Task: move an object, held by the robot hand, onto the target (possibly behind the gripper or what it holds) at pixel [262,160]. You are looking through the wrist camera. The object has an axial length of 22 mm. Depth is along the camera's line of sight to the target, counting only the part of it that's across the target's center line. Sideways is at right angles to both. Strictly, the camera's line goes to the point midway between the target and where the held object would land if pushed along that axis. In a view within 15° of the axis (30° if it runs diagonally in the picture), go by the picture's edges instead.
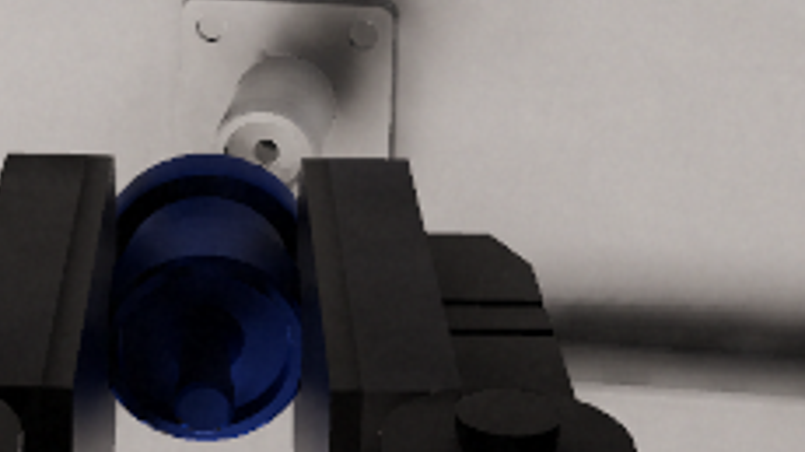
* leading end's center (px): (206, 247)
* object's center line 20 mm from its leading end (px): (204, 396)
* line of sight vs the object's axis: 26.3 degrees
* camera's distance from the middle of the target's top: 19.3 cm
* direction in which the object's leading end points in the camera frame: [-0.02, -0.42, 0.91]

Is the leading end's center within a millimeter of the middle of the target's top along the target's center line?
no
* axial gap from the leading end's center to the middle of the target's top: 25.3 mm
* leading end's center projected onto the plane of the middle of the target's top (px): (254, 135)

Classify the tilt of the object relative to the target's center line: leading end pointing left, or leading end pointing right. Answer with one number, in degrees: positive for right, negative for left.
-9.6

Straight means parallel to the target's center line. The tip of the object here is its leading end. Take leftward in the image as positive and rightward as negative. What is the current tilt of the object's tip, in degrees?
9.6°

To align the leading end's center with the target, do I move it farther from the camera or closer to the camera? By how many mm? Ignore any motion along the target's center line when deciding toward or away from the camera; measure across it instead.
farther, 1.6 mm

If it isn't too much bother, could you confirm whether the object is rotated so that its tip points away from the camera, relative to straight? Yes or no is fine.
No

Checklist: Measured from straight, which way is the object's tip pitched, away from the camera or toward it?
The tip is pitched 3.3° toward the camera.

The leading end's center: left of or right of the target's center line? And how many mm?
left, 1.3 mm

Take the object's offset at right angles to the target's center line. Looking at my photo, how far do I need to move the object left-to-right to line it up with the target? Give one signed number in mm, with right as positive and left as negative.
+1.3 mm
